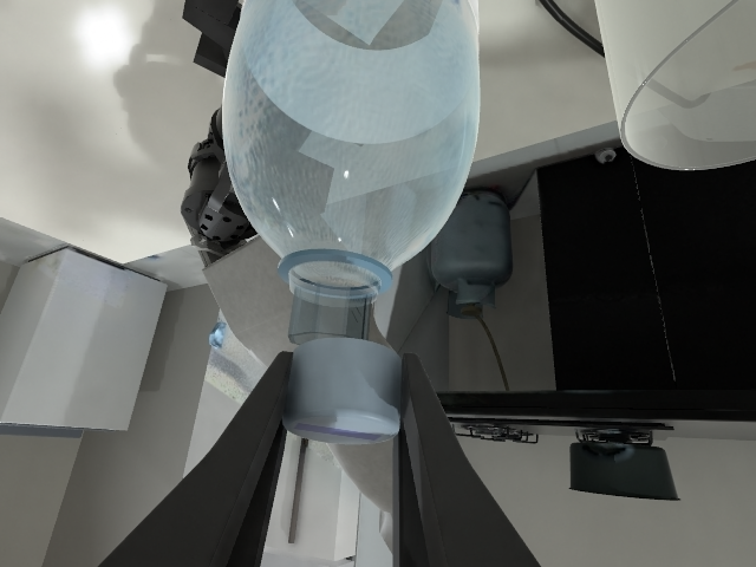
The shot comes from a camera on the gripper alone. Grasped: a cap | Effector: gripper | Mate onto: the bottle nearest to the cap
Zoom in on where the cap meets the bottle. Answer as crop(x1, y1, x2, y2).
crop(230, 270, 450, 490)
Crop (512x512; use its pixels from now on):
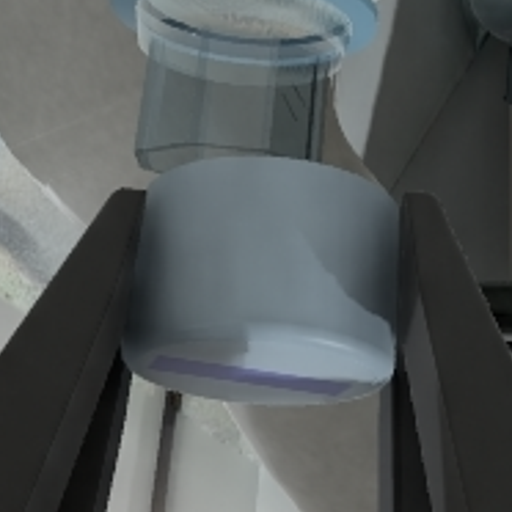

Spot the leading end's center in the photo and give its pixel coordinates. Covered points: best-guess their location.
(272, 214)

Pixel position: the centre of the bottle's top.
(228, 168)

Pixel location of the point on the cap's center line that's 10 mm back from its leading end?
(264, 303)

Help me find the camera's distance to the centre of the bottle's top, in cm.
11.3 cm

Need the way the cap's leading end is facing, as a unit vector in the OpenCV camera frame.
[0.04, -0.83, 0.56]

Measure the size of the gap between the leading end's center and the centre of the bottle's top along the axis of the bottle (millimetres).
5.7 mm

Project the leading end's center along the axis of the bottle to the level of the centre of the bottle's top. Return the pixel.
(277, 164)

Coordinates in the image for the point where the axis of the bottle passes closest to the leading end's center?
(222, 217)

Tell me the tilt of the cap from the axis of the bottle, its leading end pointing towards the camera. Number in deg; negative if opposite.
-12.7

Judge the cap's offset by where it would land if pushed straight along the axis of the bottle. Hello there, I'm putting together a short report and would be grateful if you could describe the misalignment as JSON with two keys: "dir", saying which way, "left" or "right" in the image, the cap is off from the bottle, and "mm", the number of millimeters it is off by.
{"dir": "right", "mm": 5.5}

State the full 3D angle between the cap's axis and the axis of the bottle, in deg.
12.7 degrees
